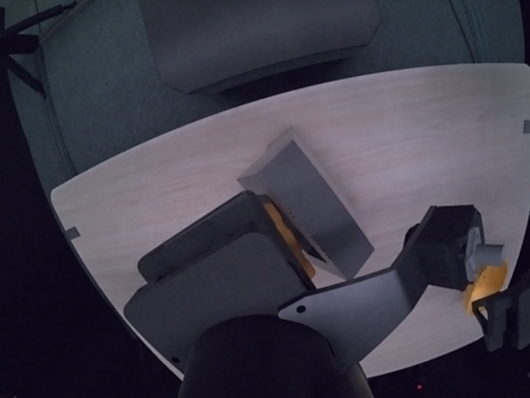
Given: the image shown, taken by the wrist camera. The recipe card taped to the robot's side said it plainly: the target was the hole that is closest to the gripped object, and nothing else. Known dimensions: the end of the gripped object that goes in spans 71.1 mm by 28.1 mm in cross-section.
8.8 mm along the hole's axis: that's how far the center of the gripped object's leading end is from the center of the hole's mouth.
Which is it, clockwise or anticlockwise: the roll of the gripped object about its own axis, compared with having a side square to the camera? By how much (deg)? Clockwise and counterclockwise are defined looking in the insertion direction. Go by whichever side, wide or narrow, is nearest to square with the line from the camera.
Clockwise, 24°

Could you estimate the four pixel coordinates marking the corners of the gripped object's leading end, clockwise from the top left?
(254, 205), (272, 200), (318, 272), (296, 268)

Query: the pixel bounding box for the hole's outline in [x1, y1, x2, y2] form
[253, 194, 328, 263]

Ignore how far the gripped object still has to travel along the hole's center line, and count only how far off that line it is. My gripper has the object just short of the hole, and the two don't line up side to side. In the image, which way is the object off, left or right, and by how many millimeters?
Right, 2.7 mm

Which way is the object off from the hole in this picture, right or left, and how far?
Right, 2.7 mm

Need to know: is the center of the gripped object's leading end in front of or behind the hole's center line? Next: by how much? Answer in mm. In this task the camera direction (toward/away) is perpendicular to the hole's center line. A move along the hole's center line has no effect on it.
Hard to tell from this view: probably between 12.0 mm in front and 3.0 mm behind. I'd look again from closer, or from another side.

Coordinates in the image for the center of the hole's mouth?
(290, 229)

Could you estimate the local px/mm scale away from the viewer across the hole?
0.3

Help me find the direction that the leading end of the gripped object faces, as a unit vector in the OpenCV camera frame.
[0.68, -0.55, 0.48]

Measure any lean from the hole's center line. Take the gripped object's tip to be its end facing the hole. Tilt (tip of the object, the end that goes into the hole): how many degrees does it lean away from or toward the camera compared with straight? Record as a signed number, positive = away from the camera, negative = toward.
16°

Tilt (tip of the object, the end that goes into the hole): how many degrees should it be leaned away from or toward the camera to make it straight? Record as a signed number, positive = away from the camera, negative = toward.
-16°

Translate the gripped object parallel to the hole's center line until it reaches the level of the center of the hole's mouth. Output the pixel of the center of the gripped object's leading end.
(293, 230)

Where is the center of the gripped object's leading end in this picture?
(286, 238)
